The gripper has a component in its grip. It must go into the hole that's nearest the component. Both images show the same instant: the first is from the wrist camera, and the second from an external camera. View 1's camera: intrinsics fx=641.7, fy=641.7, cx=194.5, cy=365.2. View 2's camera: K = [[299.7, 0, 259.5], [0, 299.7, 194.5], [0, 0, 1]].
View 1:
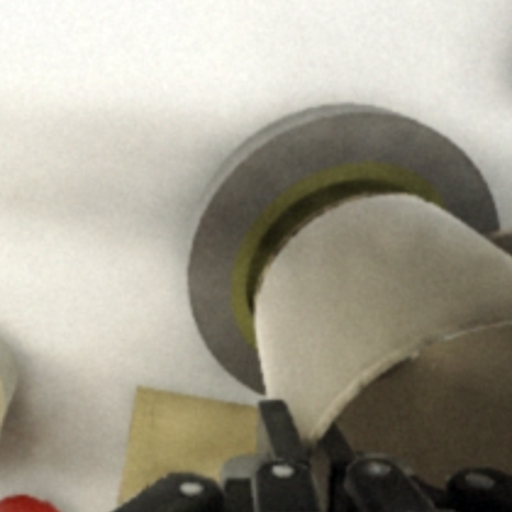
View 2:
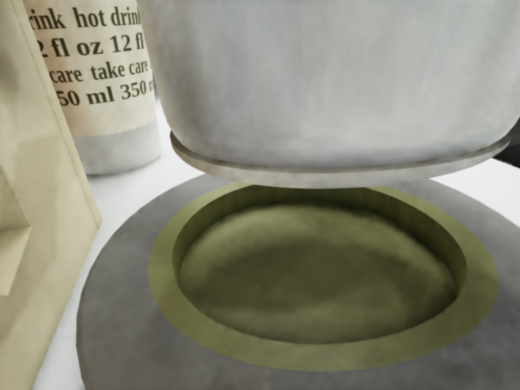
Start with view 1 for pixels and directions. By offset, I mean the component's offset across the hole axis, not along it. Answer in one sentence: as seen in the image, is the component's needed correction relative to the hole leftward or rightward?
Its needed correction is rightward.
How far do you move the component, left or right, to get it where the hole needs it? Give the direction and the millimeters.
3.0 mm right
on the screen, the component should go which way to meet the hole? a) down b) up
a
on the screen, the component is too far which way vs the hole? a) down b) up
b
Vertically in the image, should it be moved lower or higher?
Lower
